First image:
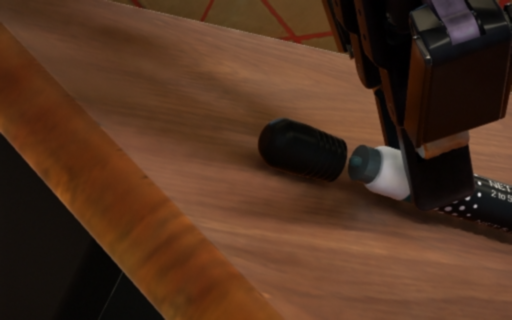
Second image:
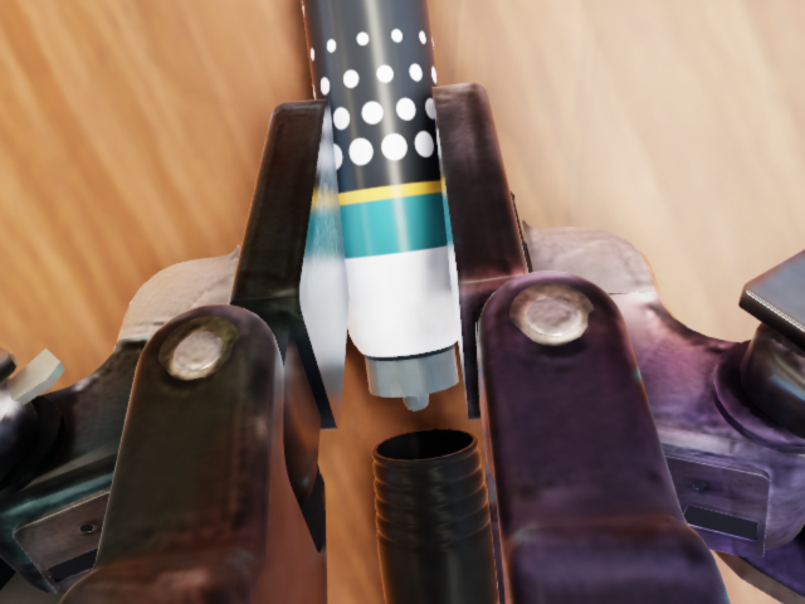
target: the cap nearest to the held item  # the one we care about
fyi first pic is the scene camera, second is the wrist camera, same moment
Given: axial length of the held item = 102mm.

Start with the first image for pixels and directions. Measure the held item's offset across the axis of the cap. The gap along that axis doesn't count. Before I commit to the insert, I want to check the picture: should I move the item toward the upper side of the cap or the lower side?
Move it toward the lower side in the picture.
